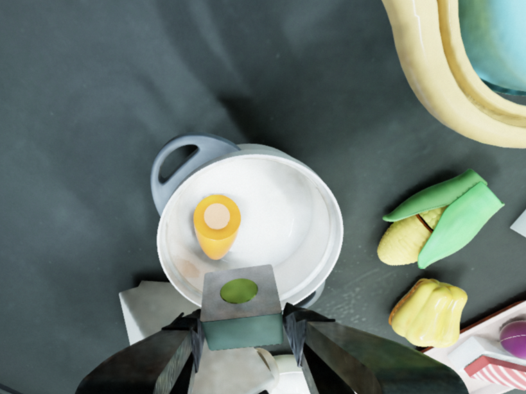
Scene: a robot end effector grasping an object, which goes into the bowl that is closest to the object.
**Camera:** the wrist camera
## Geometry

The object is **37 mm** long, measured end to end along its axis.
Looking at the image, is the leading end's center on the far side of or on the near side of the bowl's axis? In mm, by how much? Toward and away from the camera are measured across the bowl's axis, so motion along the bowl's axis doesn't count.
2 mm to the far side
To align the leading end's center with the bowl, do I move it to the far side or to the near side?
Near side
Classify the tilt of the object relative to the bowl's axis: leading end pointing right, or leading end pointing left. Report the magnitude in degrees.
1° right
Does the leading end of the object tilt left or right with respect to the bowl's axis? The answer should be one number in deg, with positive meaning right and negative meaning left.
1
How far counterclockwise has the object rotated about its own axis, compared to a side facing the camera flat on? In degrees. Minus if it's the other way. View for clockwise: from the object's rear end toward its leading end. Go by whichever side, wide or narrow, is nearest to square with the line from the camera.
5
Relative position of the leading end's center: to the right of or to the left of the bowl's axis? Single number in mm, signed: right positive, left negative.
-7
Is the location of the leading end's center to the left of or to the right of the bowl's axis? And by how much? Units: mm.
7 mm left
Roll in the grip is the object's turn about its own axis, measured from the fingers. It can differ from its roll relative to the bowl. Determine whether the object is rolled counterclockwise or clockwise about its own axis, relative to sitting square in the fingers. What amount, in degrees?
8° counterclockwise
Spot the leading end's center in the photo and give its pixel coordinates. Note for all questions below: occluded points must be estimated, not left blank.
[240, 283]
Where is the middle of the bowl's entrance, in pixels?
[248, 251]
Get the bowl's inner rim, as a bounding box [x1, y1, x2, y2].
[159, 157, 340, 315]
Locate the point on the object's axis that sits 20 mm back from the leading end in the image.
[241, 307]
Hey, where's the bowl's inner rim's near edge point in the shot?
[240, 158]
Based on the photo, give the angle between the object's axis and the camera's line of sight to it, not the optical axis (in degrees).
39
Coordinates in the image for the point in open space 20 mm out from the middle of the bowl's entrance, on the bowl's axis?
[251, 269]
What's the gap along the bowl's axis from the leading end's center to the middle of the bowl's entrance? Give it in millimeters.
30 mm
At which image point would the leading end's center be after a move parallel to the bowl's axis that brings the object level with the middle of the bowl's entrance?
[238, 254]
